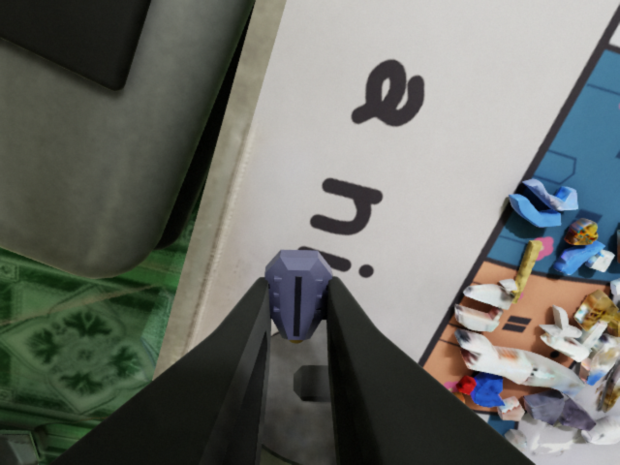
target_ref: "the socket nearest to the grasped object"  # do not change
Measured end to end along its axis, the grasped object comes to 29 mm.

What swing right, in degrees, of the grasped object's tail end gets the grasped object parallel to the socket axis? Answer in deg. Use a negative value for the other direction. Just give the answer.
0

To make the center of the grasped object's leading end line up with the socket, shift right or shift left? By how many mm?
11 mm right

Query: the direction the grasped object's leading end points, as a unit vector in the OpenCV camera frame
[-0.04, 0.89, 0.45]

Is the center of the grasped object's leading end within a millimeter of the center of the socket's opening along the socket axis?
No

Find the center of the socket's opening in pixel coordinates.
(329, 382)

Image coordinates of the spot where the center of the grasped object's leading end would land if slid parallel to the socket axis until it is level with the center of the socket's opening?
(294, 382)

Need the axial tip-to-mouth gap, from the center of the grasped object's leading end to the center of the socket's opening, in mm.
17

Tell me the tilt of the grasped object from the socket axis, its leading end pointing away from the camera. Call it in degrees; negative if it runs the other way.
3

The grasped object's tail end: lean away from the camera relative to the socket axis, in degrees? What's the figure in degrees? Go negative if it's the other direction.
-3

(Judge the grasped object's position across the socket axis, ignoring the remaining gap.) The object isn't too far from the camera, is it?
No, it isn't.

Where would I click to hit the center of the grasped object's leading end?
(296, 337)

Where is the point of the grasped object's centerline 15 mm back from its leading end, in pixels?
(297, 296)

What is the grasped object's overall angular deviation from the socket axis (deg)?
3
